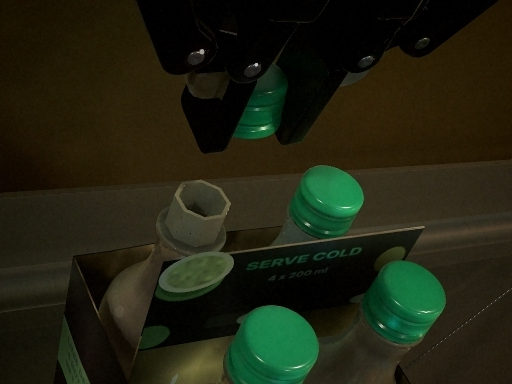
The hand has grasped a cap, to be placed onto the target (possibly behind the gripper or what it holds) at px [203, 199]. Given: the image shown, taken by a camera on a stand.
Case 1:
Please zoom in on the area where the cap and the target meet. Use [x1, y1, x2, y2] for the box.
[100, 40, 330, 270]
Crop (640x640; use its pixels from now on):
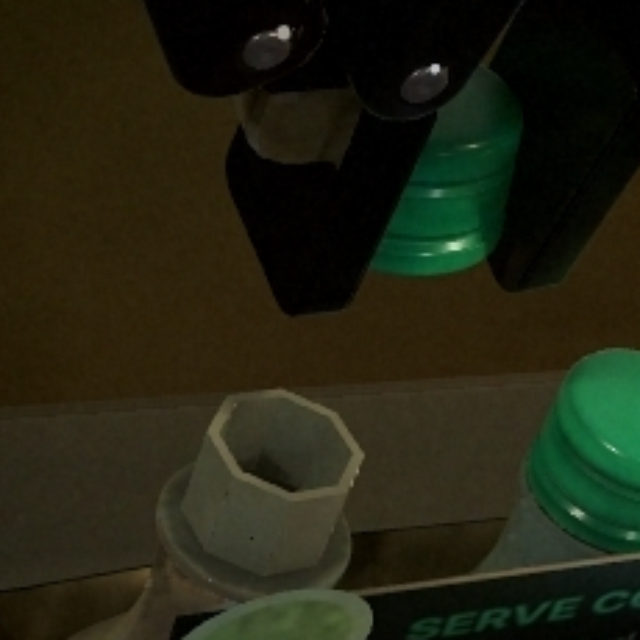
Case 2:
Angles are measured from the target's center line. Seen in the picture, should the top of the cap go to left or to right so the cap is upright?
right
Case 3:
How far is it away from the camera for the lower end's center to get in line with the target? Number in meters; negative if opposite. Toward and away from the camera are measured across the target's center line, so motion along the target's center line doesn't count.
-0.0034
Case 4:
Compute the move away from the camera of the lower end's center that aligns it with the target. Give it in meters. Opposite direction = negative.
-0.0034
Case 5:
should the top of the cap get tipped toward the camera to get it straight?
yes
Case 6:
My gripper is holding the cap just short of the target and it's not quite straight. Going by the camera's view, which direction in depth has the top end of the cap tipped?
Away from the camera
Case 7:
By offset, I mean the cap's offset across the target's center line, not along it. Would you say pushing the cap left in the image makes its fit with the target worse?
No
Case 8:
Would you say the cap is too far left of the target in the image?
No
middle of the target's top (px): (287, 442)
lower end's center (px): (392, 218)
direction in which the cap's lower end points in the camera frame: [-0.18, 0.79, 0.58]
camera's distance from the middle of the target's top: 27.2 cm
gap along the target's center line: 0.0354 m
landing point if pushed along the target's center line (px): (310, 432)
